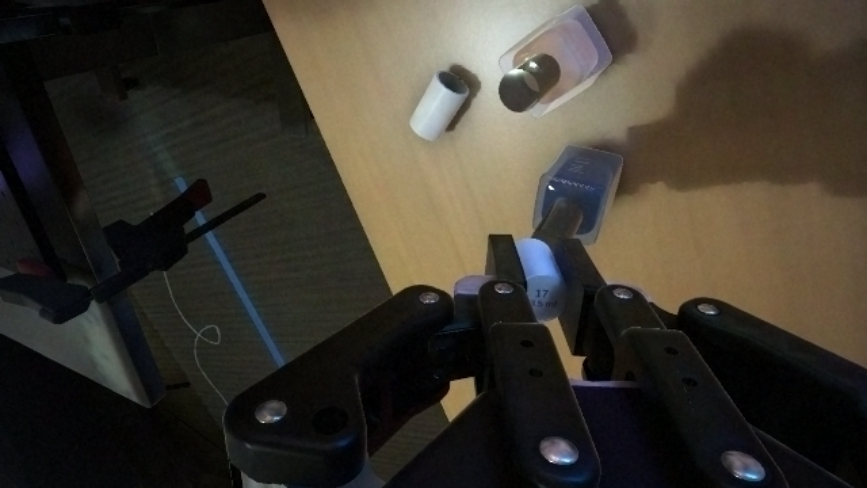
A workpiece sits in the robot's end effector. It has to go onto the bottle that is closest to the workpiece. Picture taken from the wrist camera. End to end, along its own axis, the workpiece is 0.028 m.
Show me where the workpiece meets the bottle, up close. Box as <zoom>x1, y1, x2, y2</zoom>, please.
<zoom>460, 210, 600, 350</zoom>
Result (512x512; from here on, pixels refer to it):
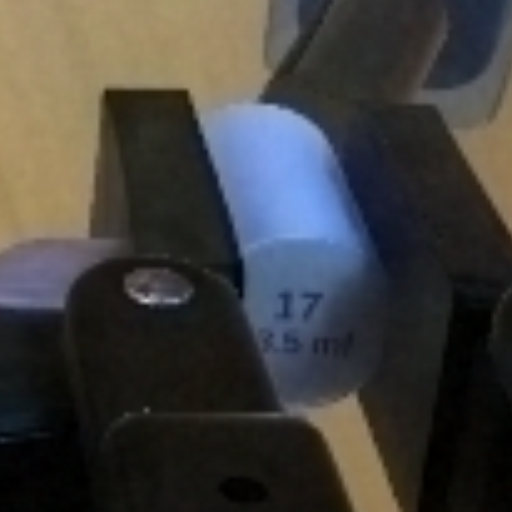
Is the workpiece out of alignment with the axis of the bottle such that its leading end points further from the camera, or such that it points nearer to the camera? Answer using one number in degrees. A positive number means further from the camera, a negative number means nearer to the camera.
18
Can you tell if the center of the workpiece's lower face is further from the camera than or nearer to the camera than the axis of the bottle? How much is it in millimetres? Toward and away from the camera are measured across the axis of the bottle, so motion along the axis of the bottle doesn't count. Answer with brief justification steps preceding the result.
Leading end at [247, 186], bottle at [319, 130]
Gap along the axis ≈ 7.0 mm
Pushed straight on, it lands at [269, 150]
Its miss has a component of 42.2 px further from the camera
Scale that way ≈ 8.65 px/mm
Offset = 42.2 / 8.65 = 4.9 mm
Answer: further, 4.9 mm
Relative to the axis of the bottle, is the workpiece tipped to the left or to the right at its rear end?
right
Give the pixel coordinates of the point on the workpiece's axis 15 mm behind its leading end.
[272, 258]
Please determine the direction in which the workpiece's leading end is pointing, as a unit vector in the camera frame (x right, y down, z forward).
[0.03, -0.39, 0.92]
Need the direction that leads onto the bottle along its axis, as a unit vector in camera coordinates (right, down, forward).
[0.44, -0.48, 0.76]
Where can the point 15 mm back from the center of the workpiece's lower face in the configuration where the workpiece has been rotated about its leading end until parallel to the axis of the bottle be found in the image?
[196, 271]
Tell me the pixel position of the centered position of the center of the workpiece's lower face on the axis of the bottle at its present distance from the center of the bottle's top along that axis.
[299, 166]
